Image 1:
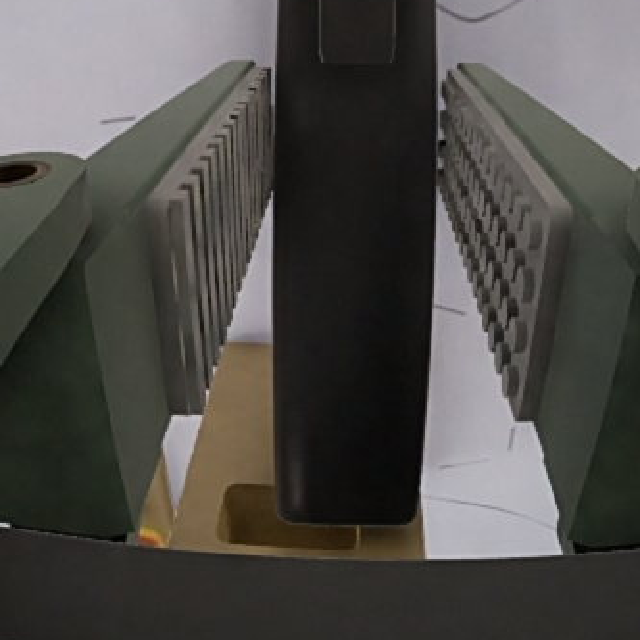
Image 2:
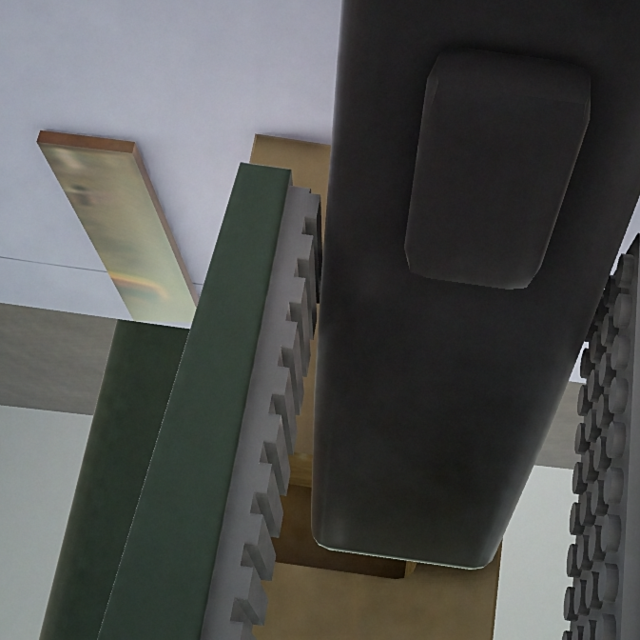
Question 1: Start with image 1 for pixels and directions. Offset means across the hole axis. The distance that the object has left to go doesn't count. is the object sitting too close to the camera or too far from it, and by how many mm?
too far from the camera, 1.1 mm

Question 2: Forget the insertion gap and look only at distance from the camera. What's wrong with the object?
Too far from the camera.

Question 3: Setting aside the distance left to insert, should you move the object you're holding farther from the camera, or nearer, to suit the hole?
Nearer

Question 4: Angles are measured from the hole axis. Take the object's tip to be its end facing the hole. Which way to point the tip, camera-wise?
Away from the camera.

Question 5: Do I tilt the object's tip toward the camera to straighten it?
No.

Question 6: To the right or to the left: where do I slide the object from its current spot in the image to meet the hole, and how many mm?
To the left, 11.9 mm
